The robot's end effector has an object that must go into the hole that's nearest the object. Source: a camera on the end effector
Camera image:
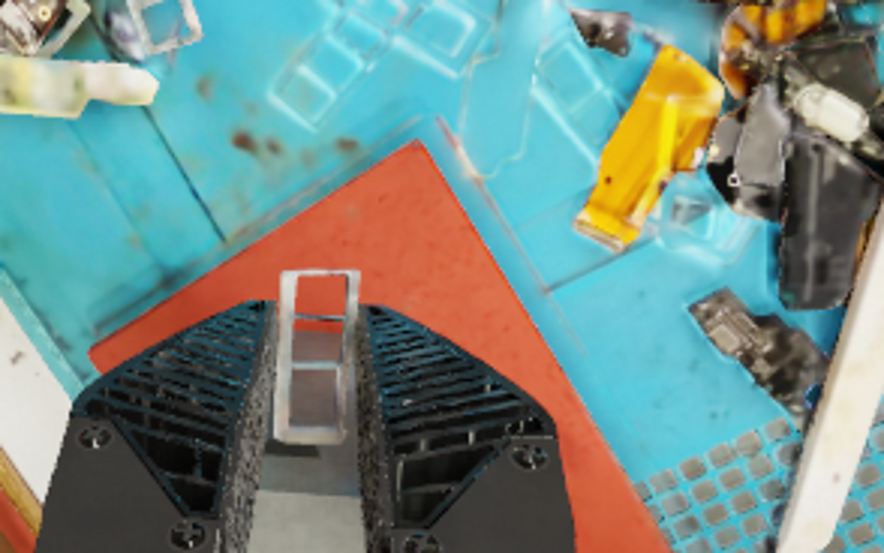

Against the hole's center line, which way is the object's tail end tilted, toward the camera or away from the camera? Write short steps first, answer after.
If it were straight, the object would be seen about 63° from end-on
It's seen about 60° from end-on
Its tail end leans 63 - 60 = 3° toward the camera, so its leading end points away from the camera
Answer: Toward

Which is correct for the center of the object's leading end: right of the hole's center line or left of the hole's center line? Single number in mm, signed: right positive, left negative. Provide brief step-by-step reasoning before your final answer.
Leading end at [308, 441], hole at [273, 447]
Gap along the axis ≈ 2.3 mm
Pushed straight in, it lands at [307, 452]
Its miss has a component of 34.2 px right
Scale that way ≈ 5.05 px/mm
Offset = 34.2 / 5.05 = 6.8 mm
Answer: 6.8

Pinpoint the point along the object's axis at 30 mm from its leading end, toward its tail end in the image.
[318, 302]

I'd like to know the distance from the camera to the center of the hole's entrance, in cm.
22.1 cm

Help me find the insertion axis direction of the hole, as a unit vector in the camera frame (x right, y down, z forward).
[-0.07, 0.93, 0.35]

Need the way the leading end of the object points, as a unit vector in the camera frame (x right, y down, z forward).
[-0.04, 0.91, 0.41]

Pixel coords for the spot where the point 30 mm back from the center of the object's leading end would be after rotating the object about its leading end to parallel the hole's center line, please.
[321, 298]
